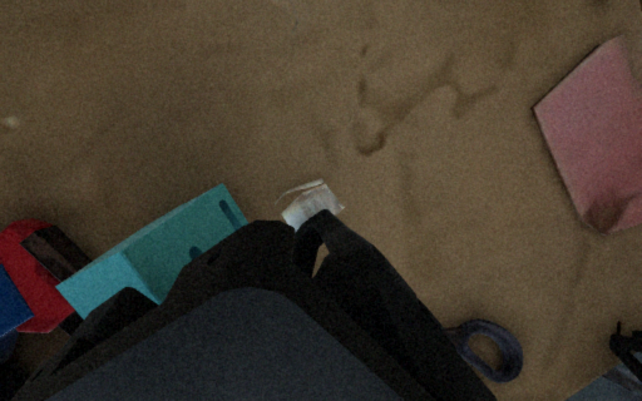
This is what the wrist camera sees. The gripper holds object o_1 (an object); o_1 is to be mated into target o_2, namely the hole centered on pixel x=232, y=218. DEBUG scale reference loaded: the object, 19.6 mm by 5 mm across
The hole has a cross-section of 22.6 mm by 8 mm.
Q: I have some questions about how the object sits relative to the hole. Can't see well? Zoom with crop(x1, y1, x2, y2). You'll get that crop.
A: crop(180, 150, 370, 340)
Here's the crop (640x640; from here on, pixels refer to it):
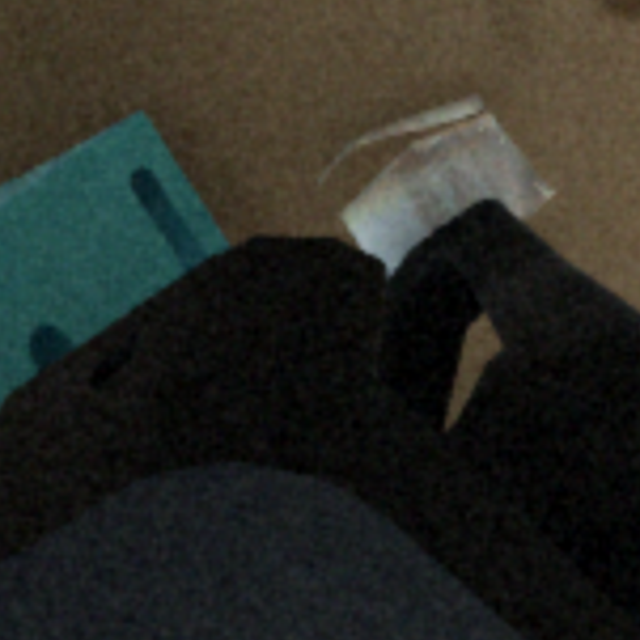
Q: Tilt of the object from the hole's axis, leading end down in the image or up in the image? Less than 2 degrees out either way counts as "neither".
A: Down
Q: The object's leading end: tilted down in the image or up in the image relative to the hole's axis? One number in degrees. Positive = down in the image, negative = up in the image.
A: +5
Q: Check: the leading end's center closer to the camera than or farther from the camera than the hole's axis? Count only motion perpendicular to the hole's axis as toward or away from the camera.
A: Closer
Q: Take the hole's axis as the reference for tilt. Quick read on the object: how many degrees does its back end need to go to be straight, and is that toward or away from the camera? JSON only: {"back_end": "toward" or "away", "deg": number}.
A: {"back_end": "toward", "deg": 14}
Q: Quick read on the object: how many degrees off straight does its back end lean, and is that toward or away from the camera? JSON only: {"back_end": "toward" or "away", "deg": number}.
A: {"back_end": "away", "deg": 14}
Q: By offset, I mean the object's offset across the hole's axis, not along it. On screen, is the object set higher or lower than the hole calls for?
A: lower
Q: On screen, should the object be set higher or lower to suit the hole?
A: higher
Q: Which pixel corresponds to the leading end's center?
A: (365, 252)
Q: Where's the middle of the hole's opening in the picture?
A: (175, 231)
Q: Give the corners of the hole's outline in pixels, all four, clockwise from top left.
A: (124, 178), (145, 162), (222, 280), (205, 301)
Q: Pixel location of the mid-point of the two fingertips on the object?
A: (460, 227)
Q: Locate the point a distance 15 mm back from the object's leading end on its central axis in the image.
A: (456, 197)
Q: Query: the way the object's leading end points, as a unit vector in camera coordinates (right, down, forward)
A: [-0.85, 0.52, 0.01]
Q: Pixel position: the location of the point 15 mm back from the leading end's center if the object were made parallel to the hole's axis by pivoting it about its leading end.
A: (457, 208)
